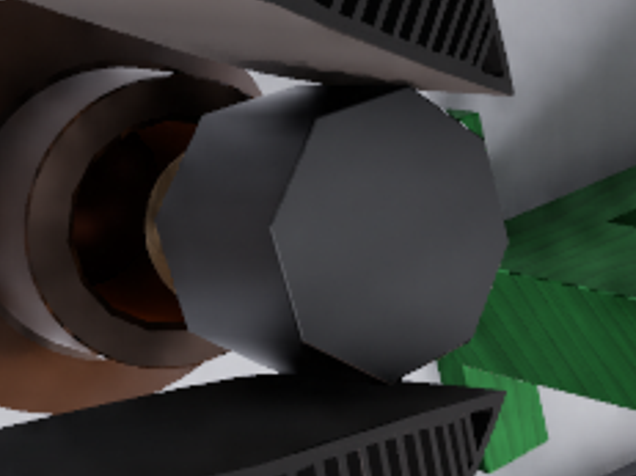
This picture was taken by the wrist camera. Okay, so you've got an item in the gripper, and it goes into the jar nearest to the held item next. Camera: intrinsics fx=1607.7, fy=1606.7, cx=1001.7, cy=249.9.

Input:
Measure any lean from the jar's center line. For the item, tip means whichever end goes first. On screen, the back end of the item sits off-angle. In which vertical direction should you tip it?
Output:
Down
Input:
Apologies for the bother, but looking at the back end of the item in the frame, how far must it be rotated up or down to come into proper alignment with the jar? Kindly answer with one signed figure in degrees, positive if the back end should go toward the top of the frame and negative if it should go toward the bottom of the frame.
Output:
-6°
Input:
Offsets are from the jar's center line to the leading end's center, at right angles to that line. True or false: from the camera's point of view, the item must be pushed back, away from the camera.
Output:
False
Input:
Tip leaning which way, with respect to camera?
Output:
Toward the camera.
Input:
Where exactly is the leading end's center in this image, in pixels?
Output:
(221, 225)
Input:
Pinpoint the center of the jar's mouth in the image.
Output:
(181, 223)
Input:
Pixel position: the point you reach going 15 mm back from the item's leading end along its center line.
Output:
(310, 230)
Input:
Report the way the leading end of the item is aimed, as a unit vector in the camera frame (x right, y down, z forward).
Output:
[-0.88, -0.04, 0.46]
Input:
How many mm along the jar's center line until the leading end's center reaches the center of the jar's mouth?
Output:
3 mm
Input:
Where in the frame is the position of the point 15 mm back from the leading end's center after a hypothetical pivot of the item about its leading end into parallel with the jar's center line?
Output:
(298, 241)
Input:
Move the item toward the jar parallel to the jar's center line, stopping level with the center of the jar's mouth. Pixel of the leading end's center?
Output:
(207, 222)
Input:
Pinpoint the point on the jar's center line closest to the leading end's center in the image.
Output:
(194, 226)
